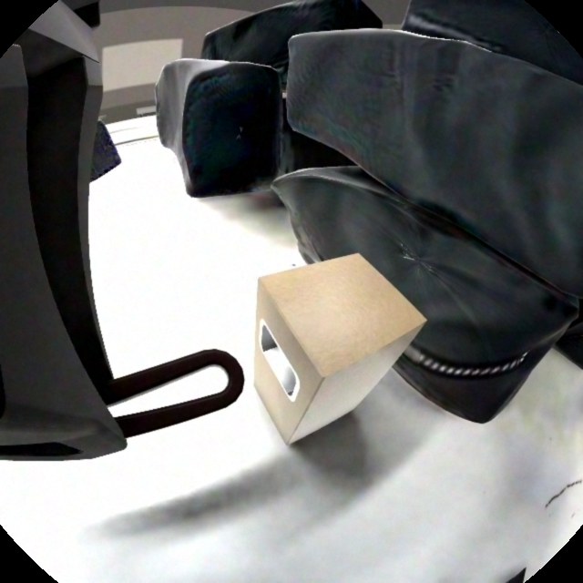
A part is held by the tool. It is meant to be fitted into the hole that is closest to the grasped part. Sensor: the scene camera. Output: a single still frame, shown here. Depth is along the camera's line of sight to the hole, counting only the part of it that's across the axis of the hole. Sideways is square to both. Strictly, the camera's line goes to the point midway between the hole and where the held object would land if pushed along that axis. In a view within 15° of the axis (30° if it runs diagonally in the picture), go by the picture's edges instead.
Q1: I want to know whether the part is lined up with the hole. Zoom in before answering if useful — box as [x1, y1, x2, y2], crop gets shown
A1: [60, 200, 360, 500]
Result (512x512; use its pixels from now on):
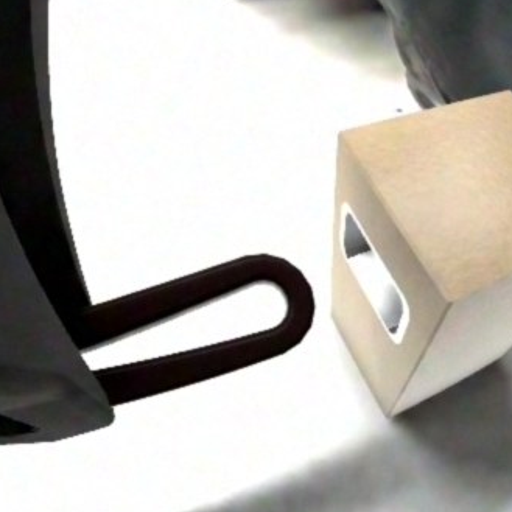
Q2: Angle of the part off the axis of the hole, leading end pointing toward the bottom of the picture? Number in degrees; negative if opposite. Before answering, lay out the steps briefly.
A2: Leading end at [309, 289]
30 mm back along its center line: [137, 347]
If it were straight, that would be at [136, 345]
The difference has a component of 2.1 px toward the bottom of the picture
At about 6.41 px/mm, that's 2.1 / 6.41 = 0.3 mm
Its rear end leans asin(0.3 / 30) = 1° that way, so its leading end points toward the top of the picture
Final answer: -1
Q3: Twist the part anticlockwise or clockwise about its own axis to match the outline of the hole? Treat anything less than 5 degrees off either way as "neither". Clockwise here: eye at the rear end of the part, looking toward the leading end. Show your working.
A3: Across its leading end, its midline runs from [299, 263] to [320, 314]
Matched to the hole, that would run from [299, 267] to [320, 311]
So it's rolled about 24° clockwise
Final answer: anticlockwise
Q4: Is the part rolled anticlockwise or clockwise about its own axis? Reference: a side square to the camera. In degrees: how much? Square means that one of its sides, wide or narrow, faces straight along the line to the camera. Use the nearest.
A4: anticlockwise, 3 degrees
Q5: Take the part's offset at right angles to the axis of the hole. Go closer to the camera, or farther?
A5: Farther.
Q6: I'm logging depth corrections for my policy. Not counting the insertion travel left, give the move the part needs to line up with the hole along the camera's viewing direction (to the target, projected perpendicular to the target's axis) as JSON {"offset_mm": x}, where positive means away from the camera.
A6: {"offset_mm": 5.9}
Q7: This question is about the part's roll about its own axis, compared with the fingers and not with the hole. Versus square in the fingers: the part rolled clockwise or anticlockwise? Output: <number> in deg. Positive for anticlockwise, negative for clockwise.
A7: -22
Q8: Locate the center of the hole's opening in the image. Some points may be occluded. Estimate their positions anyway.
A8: [370, 274]
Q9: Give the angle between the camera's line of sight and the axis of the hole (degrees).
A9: 73 degrees
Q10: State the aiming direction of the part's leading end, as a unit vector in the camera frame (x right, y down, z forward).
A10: [0.87, -0.27, 0.42]
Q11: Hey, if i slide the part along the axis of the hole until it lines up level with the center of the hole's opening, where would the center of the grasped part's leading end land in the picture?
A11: [376, 264]
